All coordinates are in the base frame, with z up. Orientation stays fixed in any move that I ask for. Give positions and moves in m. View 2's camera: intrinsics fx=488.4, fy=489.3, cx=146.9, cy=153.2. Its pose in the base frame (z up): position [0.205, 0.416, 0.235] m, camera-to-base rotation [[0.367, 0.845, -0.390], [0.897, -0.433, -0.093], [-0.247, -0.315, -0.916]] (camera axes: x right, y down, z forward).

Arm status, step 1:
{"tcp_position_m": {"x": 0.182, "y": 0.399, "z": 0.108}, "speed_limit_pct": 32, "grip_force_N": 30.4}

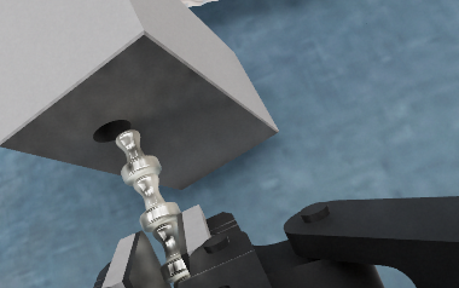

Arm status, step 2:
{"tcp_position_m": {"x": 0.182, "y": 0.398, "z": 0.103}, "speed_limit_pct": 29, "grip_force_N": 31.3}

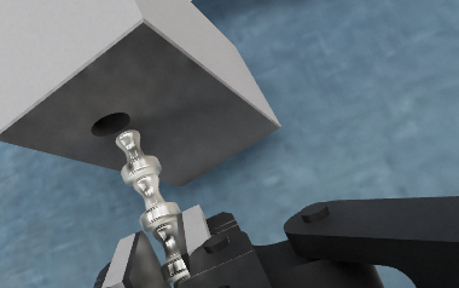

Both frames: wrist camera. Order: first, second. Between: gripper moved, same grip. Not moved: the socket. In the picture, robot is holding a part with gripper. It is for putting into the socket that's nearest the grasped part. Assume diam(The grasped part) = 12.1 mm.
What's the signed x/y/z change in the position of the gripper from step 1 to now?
{"x": 0.000, "y": -0.001, "z": -0.005}
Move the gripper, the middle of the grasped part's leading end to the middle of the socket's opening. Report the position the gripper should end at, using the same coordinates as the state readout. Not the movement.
{"x": 0.179, "y": 0.395, "z": 0.107}
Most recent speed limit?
29%
